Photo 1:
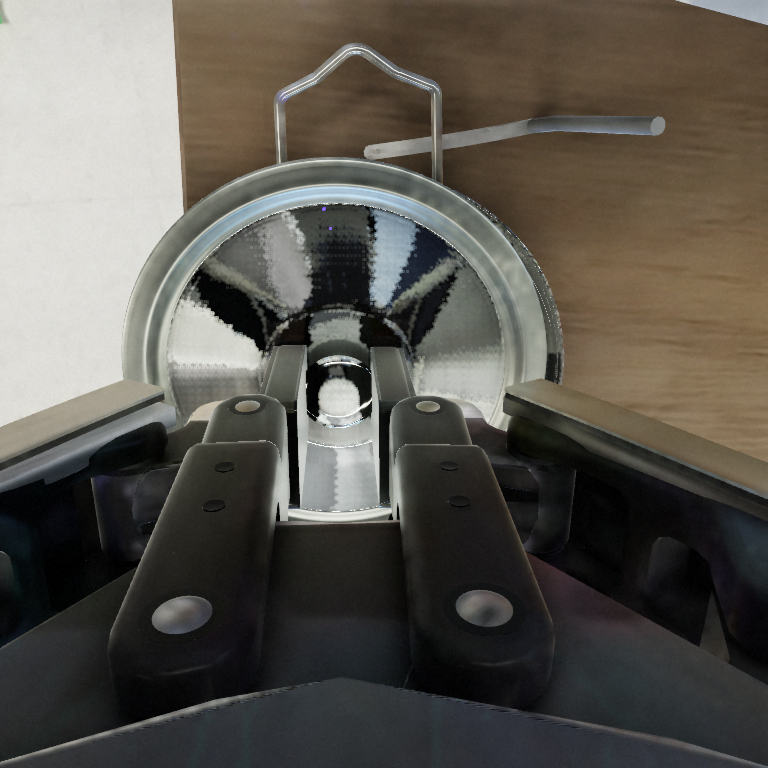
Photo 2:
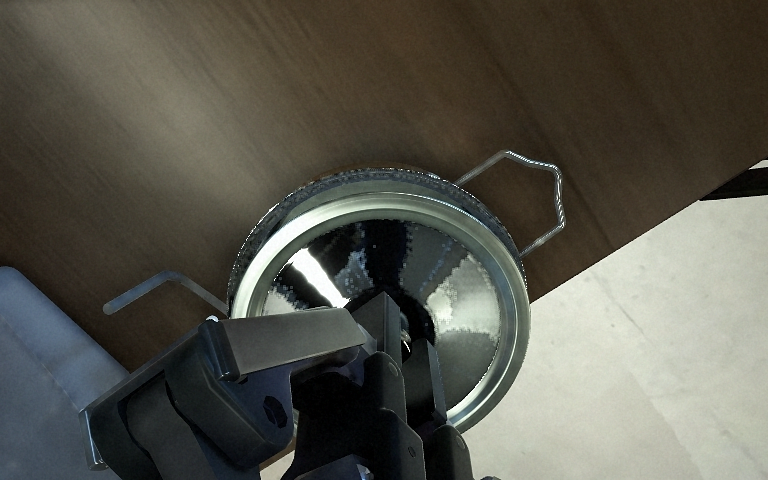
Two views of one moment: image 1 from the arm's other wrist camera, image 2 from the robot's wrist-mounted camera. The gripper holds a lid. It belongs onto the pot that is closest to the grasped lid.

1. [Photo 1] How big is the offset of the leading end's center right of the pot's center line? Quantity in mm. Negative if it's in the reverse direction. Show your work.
Leading end at (338, 372), pot at (361, 383)
Gap along the axis ≈ 0.8 mm
Pushed straight on, it lands at (338, 371)
Its miss has a component of 22.6 px left
Scale that way ≈ 4.16 px/mm
Offset = 22.6 / 4.16 = 5.4 mm
Final answer: -5.4
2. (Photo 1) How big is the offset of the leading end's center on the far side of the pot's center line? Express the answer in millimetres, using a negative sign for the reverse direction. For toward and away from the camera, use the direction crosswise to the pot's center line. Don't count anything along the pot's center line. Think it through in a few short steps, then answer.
Photo 1: leading end at (338, 372), pot at (361, 383)
Photo 2: leading end at (382, 331), pot at (379, 313)
Let g be the gap along the axis, d the offset away from photo 1's camera, and s the offset to the right in photo 1
s ≈ -5.4 mm
In photo 1 it looks -2.9 mm out along the axis: 0.41 g + 0.91 d + 0.04 s = -2.9
In photo 2 it looks 6.0 mm out along the axis: 0.48 g - 0.51 d - 0.72 s = 6.0
Solving: g = 0.9 mm, d = -3.3 mm
Final answer: -3.3
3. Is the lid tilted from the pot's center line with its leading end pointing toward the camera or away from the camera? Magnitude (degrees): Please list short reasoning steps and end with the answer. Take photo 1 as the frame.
If it were straight, the lid would be seen about 23° from end-on
It's seen about 24° from end-on
Its back end leans 24 - 23 = 1° away from the camera, so its leading end points toward the camera
Final answer: toward, 1°
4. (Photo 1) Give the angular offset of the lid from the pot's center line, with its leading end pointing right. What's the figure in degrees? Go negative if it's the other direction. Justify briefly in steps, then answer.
Leading end at (338, 372)
10 mm back along its center line: (338, 391)
If it were straight, that would be at (338, 390)
The difference has a component of 0.1 px left
At about 4.45 px/mm, that's 0.1 / 4.45 = 0.0 mm
Its back end leans asin(0.0 / 10) = 0° that way
Final answer: 0
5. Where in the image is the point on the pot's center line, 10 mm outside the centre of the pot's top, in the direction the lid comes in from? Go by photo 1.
(363, 401)
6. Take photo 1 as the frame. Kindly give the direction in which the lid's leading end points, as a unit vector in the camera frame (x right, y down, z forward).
[-0.06, -0.42, 0.90]
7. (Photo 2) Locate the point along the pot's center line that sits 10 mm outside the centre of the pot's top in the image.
(380, 328)
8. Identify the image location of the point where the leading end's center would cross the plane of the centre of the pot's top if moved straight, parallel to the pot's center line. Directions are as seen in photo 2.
(381, 330)
